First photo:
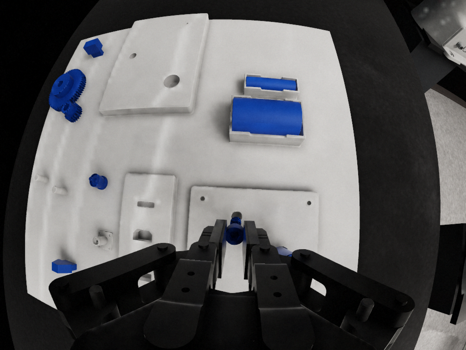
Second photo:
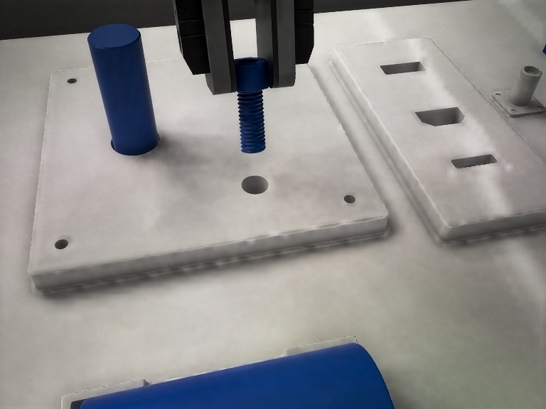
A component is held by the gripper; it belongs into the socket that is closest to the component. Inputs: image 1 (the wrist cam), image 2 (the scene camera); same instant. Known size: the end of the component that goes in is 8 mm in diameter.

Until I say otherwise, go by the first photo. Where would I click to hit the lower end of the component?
x=235, y=221
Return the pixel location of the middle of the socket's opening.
x=236, y=216
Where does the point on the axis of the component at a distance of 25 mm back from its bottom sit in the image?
x=234, y=234
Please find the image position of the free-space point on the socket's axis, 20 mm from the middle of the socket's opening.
x=236, y=215
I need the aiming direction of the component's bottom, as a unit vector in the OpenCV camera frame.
[0.04, -0.13, 0.99]
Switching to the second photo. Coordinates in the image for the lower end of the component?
x=253, y=149
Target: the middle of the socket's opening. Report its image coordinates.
x=255, y=184
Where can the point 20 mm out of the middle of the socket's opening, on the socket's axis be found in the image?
x=255, y=137
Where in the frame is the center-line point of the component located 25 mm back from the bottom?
x=248, y=71
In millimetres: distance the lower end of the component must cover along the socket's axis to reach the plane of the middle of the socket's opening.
11.7 mm
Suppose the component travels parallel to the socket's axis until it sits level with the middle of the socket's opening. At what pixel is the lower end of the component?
x=253, y=176
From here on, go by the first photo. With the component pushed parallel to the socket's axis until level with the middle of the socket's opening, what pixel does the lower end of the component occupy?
x=235, y=221
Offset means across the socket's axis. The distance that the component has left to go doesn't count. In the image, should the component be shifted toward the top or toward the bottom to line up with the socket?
Toward the top
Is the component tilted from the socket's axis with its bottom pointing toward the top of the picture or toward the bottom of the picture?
up
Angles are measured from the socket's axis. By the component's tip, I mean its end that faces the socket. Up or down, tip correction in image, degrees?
Down 20°
